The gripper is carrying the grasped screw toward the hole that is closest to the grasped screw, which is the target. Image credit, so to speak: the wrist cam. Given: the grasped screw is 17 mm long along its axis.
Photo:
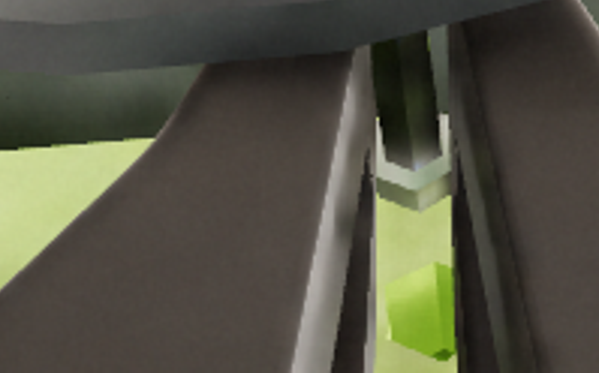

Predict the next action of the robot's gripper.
Shift the grasped screw 0.0030 m toward the viewer. Then push it straight in.
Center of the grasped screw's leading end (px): (417, 176)
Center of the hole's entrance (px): (438, 310)
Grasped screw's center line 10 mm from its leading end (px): (402, 68)
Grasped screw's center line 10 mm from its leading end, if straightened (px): (405, 69)
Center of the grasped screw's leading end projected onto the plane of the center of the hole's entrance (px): (427, 270)
